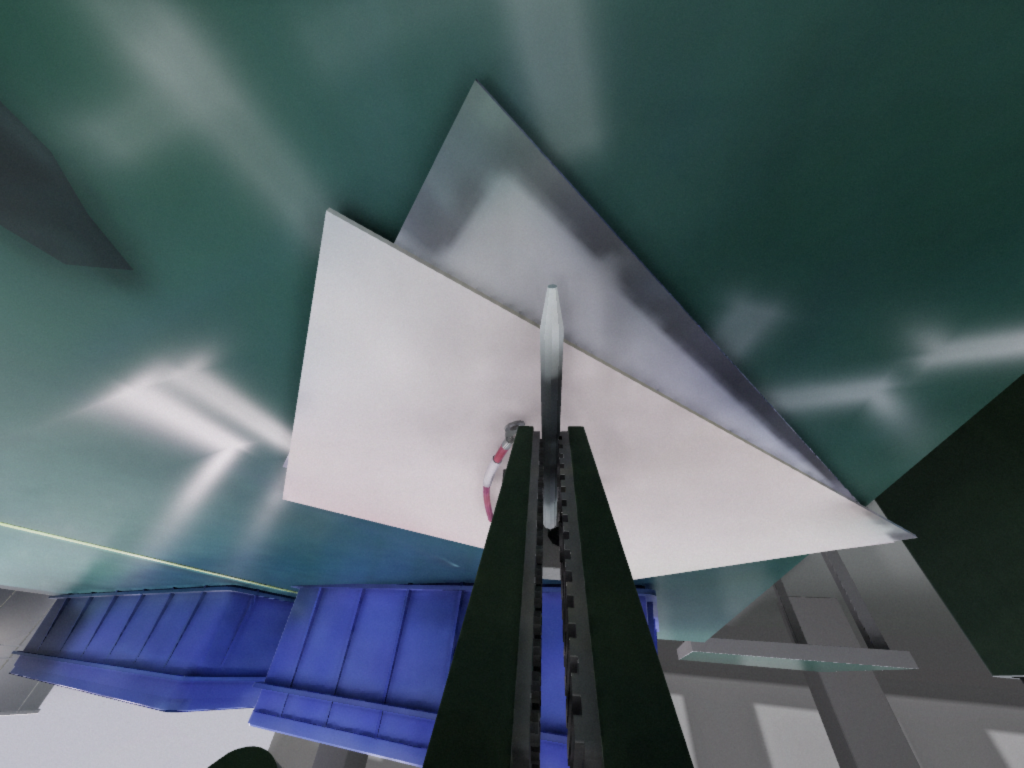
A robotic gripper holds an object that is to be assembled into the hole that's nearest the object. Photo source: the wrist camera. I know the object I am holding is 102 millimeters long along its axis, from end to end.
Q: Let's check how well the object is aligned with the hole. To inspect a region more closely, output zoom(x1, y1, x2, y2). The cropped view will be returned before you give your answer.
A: zoom(490, 480, 590, 580)
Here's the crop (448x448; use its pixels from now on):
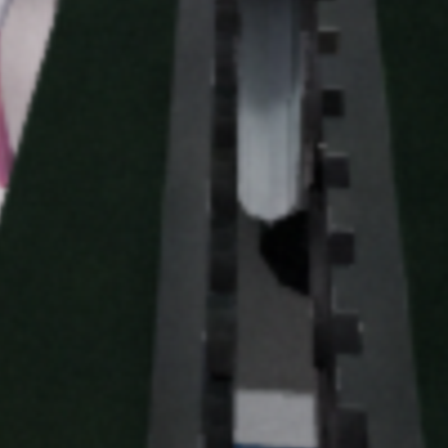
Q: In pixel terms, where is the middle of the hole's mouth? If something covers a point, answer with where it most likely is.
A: (316, 235)
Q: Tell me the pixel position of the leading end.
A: (267, 195)
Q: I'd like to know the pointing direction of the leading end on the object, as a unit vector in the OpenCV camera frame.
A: [0.07, 0.76, 0.65]
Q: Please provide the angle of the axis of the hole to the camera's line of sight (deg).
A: 16.8°
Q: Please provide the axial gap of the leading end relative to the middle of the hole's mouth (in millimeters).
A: 9 mm
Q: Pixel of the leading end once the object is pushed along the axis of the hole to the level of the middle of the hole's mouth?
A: (265, 226)
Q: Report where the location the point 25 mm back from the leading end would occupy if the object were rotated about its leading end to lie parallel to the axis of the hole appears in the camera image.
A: (273, 90)
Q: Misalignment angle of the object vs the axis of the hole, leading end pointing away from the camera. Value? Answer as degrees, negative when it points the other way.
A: -7.8
